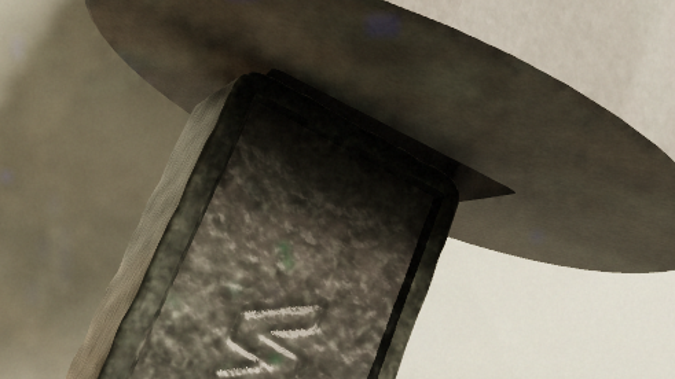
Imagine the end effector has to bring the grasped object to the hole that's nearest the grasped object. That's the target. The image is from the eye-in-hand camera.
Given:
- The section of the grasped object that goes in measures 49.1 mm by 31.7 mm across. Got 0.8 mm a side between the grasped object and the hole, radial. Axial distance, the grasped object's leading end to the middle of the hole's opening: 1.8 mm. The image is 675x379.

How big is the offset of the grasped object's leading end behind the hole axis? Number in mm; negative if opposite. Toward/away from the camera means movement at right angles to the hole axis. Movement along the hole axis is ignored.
-0.3

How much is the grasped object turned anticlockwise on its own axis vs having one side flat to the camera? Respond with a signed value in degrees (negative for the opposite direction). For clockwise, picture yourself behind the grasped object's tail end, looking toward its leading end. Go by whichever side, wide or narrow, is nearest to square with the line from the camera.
-19

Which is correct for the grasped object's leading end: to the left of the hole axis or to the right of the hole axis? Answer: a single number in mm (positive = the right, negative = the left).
-8.2

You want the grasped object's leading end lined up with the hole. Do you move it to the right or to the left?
right

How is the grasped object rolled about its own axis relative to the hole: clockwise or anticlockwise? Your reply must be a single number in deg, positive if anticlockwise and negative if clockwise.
-7

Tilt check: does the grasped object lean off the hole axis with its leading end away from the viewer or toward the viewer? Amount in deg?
away, 2°

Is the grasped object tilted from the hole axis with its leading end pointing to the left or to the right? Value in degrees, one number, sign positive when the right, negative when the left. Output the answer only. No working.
-1
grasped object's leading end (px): (326, 135)
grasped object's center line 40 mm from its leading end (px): (246, 325)
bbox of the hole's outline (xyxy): [239, 66, 520, 204]
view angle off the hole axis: 75°
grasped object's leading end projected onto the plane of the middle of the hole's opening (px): (330, 127)
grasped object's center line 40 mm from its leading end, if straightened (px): (242, 323)
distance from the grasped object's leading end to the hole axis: 8.2 mm
